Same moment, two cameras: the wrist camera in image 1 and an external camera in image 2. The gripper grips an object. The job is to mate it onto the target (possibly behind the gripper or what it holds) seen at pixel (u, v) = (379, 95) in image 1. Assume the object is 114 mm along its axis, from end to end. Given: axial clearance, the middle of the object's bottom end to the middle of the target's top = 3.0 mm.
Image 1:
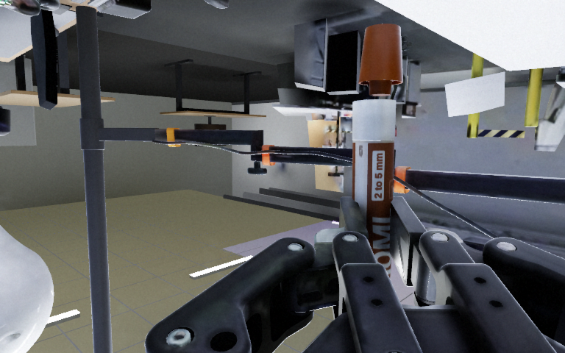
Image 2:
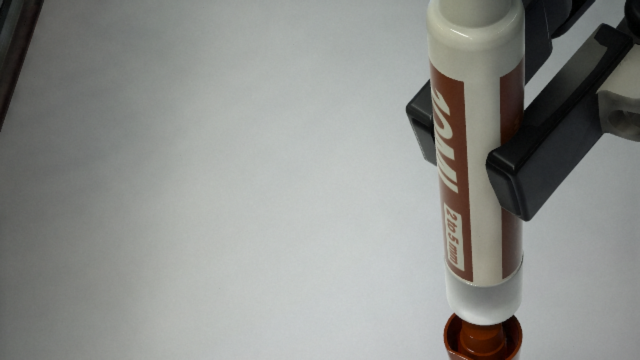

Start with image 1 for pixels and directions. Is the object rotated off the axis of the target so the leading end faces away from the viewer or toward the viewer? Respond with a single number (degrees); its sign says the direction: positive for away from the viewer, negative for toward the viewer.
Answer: 0
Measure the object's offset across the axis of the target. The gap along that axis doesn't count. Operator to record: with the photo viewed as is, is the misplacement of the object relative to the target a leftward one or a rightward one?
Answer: Leftward
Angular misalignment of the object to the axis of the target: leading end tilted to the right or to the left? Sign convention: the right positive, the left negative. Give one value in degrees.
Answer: -1
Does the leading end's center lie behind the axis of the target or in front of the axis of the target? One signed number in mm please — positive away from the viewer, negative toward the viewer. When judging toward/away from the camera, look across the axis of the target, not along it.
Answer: -5.8
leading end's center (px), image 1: (374, 101)
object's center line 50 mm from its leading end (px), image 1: (371, 216)
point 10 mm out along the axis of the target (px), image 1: (378, 118)
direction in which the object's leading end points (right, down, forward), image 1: [-0.01, -0.99, -0.12]
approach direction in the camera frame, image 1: [0.01, -0.99, -0.11]
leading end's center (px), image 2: (484, 293)
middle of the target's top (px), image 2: (482, 322)
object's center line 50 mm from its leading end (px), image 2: (479, 158)
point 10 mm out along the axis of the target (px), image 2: (480, 299)
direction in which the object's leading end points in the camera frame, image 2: [0.13, 0.62, 0.77]
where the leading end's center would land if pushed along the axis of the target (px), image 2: (485, 300)
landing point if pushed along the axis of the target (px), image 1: (374, 93)
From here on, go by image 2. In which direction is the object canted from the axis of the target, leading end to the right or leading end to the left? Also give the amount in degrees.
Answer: left, 1°
